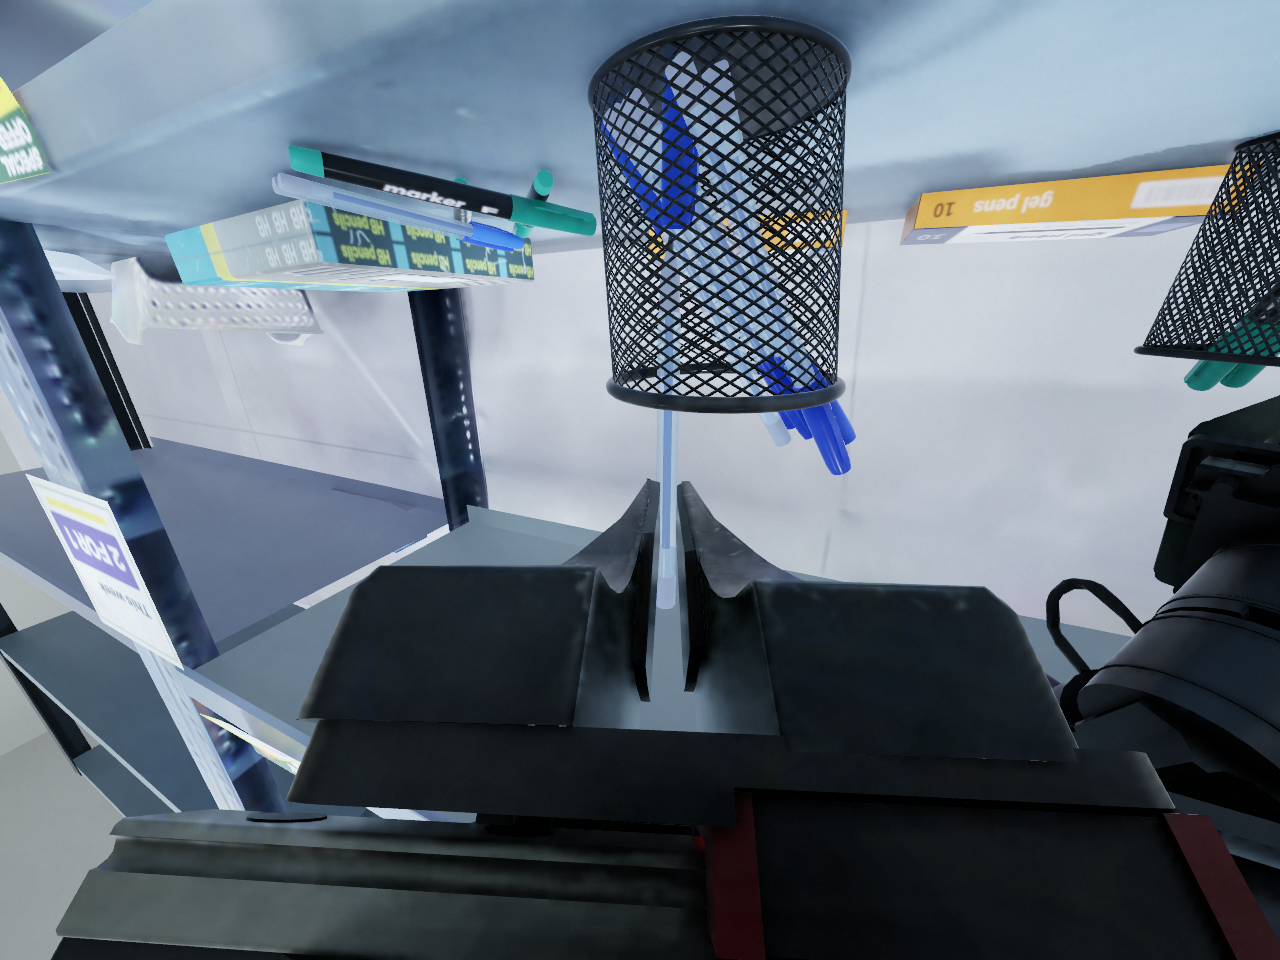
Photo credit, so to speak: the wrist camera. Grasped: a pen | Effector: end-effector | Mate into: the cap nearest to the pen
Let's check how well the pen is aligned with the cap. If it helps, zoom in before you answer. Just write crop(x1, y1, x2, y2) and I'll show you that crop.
crop(600, 190, 730, 320)
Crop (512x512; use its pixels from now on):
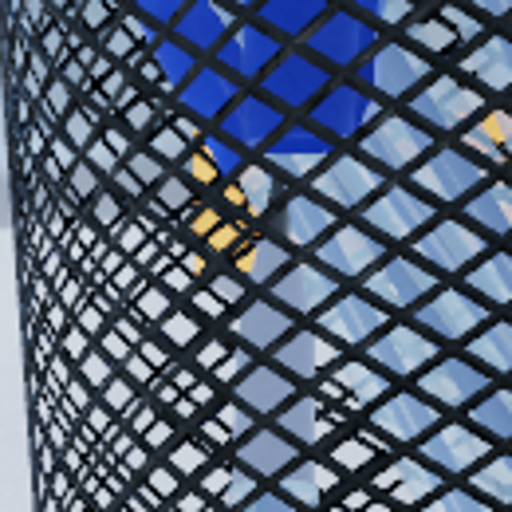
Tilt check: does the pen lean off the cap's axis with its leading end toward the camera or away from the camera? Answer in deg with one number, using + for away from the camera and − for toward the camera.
12
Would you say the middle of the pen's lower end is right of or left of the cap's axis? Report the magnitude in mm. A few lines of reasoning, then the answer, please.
Leading end at (278, 165), cap at (301, 145)
Gap along the axis ≈ 1.4 mm
Pushed straight in, it lands at (278, 146)
Its miss has a component of 23.5 px left
Scale that way ≈ 12.43 px/mm
Offset = 23.5 / 12.43 = 1.9 mm
=> 1.9 mm left
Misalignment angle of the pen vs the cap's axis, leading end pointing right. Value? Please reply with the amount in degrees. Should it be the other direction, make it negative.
1
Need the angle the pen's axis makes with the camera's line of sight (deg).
70
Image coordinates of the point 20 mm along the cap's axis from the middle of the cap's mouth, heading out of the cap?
(299, 415)
